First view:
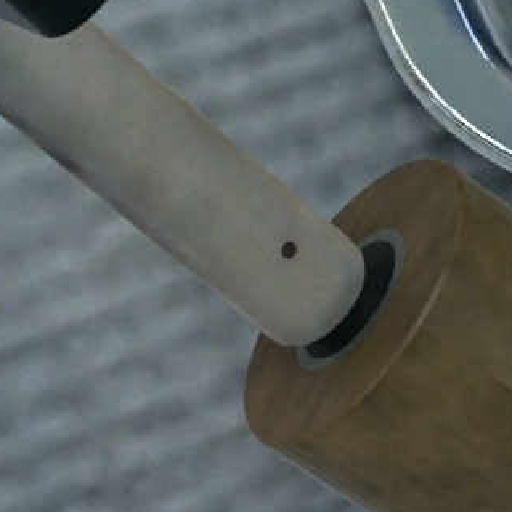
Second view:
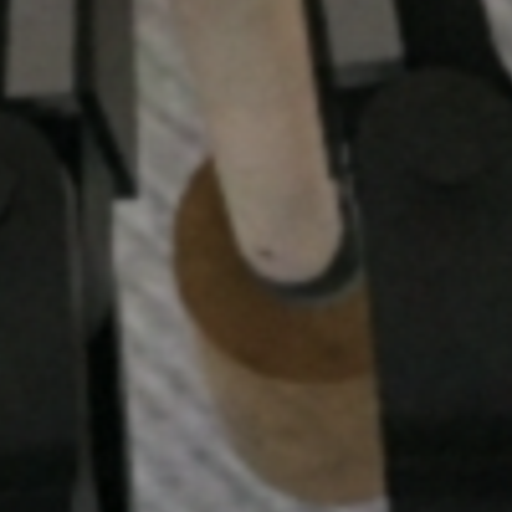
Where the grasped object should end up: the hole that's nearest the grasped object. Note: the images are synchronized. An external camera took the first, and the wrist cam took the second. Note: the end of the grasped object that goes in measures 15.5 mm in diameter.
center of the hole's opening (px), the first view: (350, 299)
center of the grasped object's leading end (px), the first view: (326, 302)
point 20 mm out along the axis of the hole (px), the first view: (225, 215)
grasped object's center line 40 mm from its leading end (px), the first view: (103, 116)
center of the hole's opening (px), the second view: (307, 239)
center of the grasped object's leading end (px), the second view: (289, 231)
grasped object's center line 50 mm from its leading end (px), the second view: (257, 88)
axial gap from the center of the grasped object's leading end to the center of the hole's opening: 3.2 mm
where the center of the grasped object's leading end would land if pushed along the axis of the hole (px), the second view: (291, 242)
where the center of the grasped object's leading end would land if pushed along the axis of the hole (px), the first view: (346, 315)

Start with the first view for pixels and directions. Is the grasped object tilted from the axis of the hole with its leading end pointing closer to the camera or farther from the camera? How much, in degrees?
farther, 7.0 degrees

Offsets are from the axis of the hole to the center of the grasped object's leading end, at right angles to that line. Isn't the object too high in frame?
No

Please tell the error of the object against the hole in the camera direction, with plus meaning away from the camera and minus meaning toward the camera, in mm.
-1.7 mm

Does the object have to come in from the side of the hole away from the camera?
No

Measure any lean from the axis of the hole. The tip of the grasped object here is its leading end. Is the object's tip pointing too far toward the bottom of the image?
Yes

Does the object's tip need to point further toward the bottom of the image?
No
